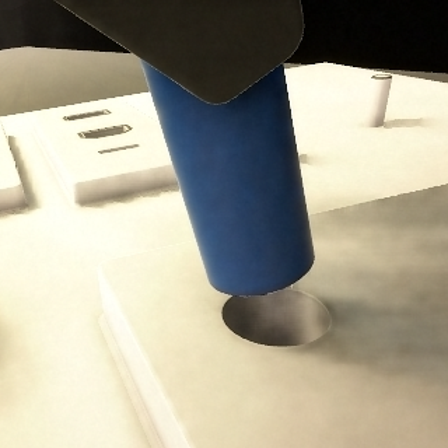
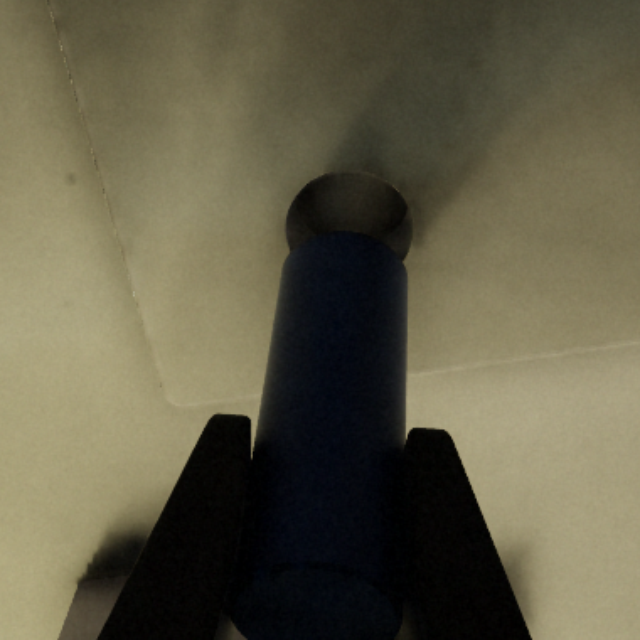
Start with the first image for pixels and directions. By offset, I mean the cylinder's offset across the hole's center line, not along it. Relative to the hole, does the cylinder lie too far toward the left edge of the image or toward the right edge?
It lies too far toward the left edge.

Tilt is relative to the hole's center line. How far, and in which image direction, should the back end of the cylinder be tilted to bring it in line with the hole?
14° to the right
